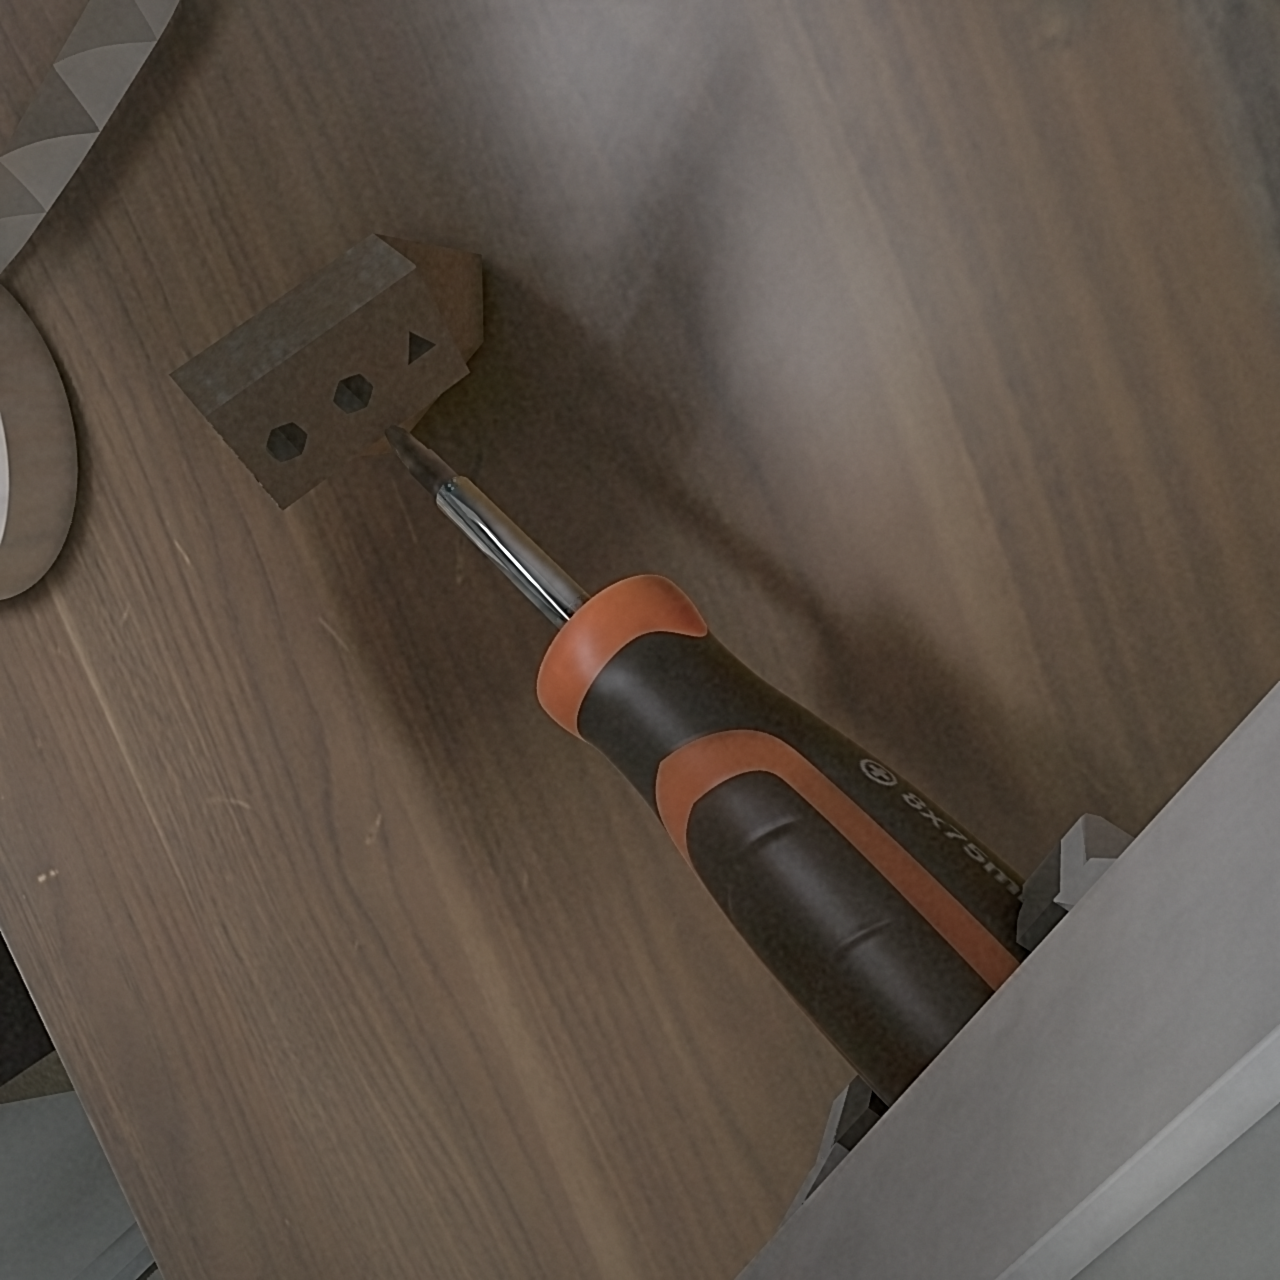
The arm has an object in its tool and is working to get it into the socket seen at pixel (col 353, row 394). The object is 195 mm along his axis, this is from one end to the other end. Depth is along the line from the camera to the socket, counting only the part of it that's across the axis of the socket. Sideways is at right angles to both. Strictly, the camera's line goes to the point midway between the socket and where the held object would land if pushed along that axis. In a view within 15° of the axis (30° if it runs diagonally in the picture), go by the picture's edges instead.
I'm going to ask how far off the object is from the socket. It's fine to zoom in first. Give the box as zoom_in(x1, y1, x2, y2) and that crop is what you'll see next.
zoom_in(310, 360, 480, 530)
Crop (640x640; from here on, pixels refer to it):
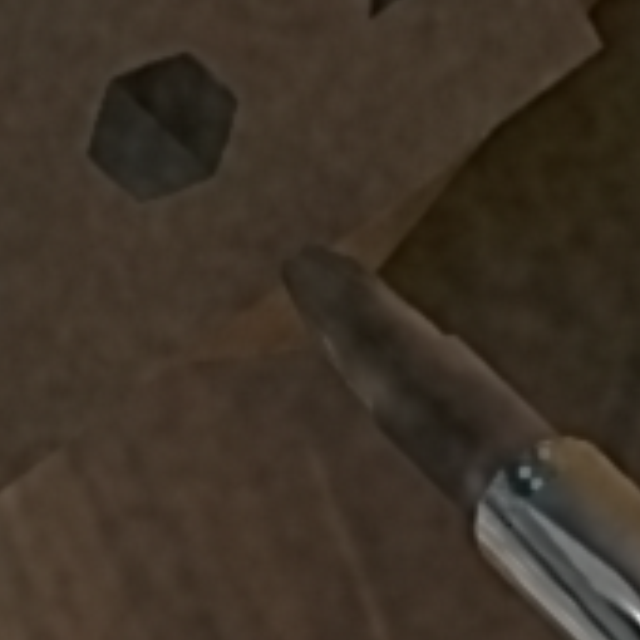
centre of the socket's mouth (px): (163, 128)
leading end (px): (298, 265)
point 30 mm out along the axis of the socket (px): (424, 378)
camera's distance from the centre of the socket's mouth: 23.2 cm
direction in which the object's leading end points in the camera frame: [-0.64, -0.61, 0.46]
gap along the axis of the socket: 8 mm
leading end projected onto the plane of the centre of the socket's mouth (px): (231, 201)
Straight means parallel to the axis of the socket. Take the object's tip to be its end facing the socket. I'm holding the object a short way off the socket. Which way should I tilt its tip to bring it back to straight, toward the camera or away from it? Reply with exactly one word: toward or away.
away
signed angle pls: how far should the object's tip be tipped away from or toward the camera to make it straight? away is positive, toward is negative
+6°
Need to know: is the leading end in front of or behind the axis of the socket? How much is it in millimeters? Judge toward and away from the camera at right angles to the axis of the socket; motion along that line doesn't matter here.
behind, 7 mm
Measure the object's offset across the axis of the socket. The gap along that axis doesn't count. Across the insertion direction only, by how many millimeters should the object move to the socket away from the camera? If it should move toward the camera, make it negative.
-7 mm
